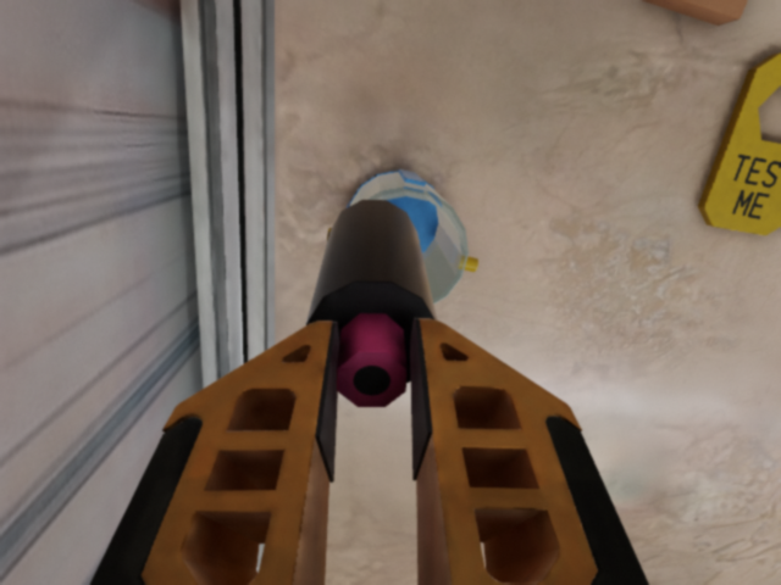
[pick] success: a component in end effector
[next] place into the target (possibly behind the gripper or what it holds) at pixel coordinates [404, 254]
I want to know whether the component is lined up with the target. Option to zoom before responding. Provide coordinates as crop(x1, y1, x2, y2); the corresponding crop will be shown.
crop(220, 50, 590, 420)
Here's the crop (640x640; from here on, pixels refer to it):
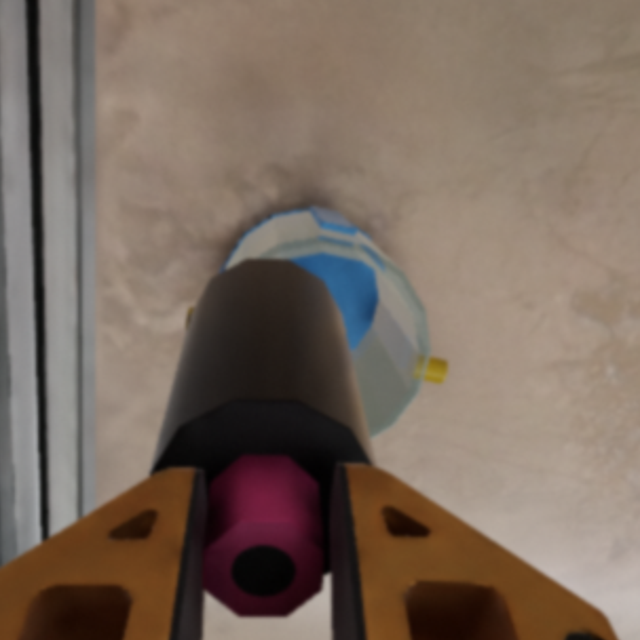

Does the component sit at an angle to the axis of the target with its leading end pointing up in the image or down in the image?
Up

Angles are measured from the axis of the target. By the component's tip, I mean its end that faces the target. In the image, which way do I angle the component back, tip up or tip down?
Tip down

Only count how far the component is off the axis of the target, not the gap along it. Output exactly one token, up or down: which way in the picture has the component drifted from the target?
up

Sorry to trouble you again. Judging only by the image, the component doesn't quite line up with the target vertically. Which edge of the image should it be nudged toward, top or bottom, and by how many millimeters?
Bottom, 7.5 mm

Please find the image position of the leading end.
(266, 331)

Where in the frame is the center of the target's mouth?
(319, 353)

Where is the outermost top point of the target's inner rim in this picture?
(320, 252)

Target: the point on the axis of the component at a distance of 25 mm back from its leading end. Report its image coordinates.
(266, 378)

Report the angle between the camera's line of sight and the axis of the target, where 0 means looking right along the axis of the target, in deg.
15

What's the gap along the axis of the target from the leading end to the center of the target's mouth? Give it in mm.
Hard to tell when looking along the axis: about 0 to 12 mm. A side view would settle it.
